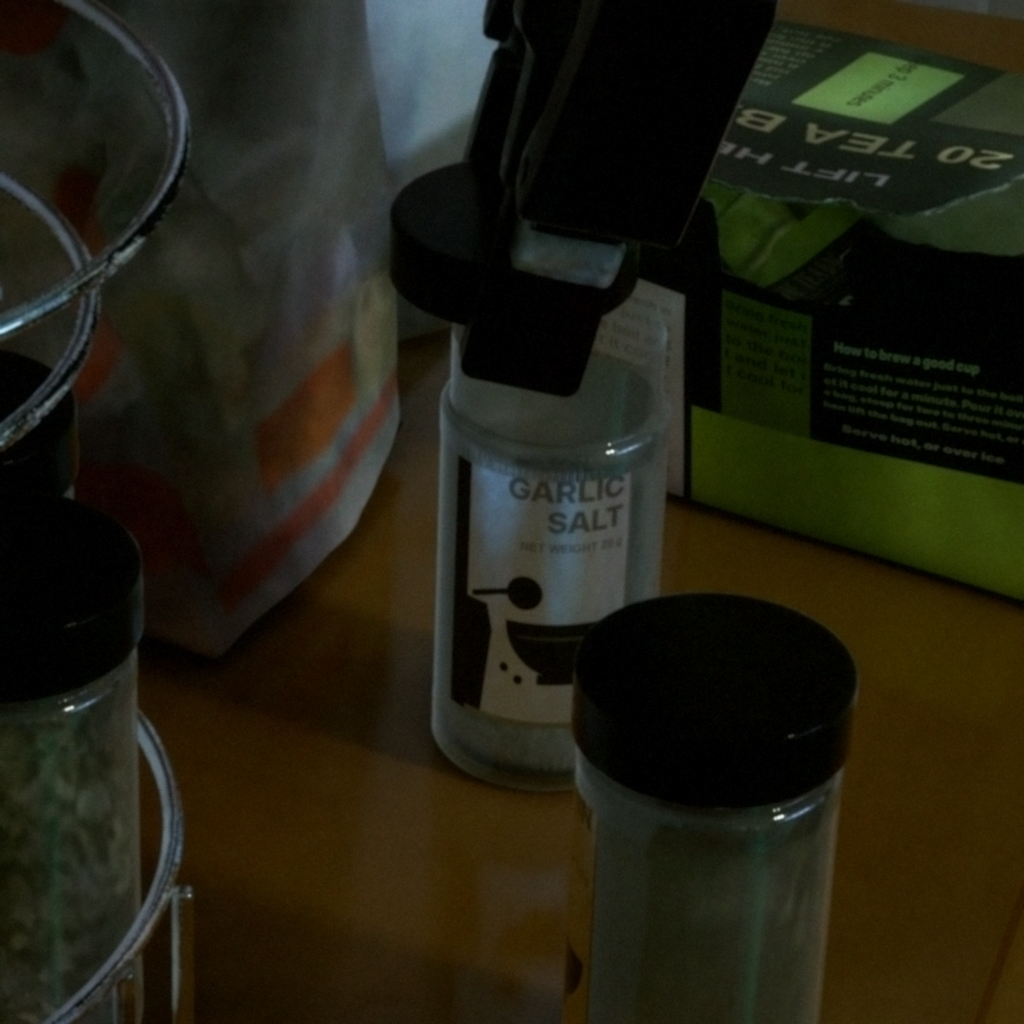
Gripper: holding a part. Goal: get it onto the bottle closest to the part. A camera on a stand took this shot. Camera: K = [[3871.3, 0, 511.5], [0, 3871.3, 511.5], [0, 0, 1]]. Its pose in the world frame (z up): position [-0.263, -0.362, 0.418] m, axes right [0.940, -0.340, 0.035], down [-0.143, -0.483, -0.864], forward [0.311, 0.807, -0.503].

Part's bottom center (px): (513, 272)
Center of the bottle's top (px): (556, 396)
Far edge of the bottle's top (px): (558, 342)
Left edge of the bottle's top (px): (441, 391)
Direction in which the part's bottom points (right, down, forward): [-0.03, 0.85, 0.52]
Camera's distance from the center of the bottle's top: 71.9 cm

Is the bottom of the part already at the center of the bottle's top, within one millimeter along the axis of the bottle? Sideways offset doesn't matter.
No
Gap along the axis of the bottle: 28.3 mm
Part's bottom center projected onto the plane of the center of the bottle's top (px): (507, 409)

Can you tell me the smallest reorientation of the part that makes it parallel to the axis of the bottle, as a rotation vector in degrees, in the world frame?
[-1, 1, 0]

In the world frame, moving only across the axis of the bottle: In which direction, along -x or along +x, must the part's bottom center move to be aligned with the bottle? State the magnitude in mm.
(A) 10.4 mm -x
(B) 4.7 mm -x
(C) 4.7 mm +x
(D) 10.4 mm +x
D

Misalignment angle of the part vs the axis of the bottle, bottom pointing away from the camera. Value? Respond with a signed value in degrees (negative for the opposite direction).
1

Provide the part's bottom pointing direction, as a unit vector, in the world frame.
[0.01, 0.02, -1.00]

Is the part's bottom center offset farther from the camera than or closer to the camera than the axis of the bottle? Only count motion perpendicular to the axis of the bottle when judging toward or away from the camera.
Closer

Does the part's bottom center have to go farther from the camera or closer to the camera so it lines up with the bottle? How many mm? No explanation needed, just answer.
5.9 mm farther
